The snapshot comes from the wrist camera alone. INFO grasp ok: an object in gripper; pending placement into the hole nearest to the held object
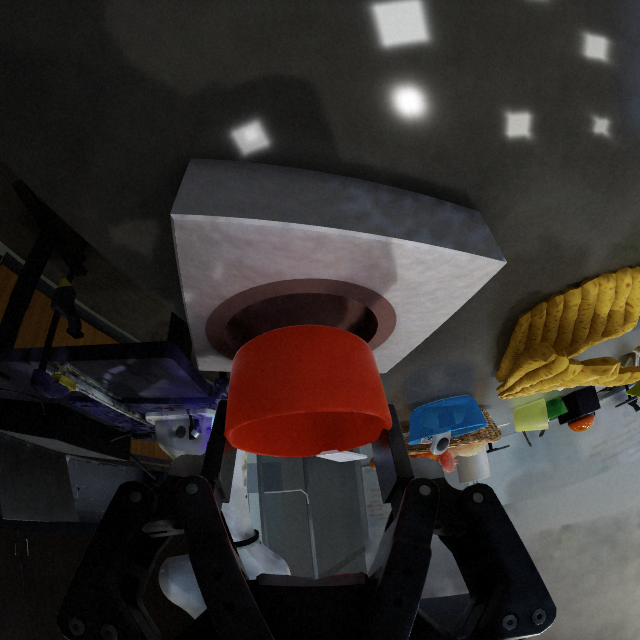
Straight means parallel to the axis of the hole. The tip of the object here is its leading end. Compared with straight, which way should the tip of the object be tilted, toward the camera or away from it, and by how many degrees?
Toward the camera, 8°
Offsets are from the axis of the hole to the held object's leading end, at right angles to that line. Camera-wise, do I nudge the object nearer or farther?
nearer
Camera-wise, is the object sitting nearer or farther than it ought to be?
farther
